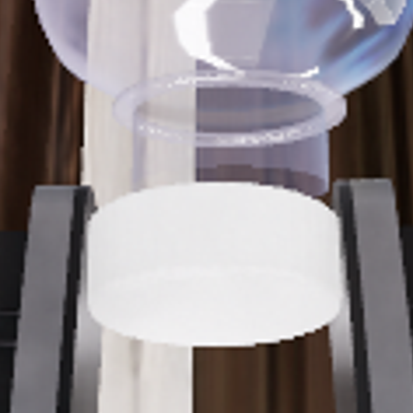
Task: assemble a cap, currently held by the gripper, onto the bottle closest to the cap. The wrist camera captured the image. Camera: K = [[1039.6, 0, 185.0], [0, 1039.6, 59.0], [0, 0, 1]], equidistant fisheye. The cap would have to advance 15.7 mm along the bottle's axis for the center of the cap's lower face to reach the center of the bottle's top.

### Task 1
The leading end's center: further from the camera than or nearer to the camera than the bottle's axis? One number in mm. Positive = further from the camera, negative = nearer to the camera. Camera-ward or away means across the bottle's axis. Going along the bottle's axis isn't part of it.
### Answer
-2.4
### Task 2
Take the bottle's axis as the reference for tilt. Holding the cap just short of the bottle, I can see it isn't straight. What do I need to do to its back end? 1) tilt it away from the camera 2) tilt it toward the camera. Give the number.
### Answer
1
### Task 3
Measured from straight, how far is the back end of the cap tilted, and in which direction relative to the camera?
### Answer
10.6°, toward the camera
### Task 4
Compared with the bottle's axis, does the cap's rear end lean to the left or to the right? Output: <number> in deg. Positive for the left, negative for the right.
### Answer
-0.4
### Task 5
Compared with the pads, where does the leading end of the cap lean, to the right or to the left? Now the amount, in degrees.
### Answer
0.0°
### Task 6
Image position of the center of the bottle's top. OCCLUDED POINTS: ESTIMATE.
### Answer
[229, 116]
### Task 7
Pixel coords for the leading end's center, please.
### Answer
[213, 231]
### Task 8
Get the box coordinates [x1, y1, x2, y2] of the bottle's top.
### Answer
[111, 79, 347, 147]
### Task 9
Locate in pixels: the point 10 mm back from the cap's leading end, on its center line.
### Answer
[214, 308]
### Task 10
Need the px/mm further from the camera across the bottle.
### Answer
2.2
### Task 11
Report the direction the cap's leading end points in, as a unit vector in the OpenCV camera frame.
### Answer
[0.00, -0.86, 0.51]
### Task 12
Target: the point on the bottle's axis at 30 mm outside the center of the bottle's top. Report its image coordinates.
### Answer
[230, 347]
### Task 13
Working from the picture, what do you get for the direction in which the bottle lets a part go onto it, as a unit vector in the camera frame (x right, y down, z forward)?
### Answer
[0.00, -0.94, 0.34]
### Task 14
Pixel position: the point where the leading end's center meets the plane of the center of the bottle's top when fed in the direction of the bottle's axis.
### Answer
[213, 111]
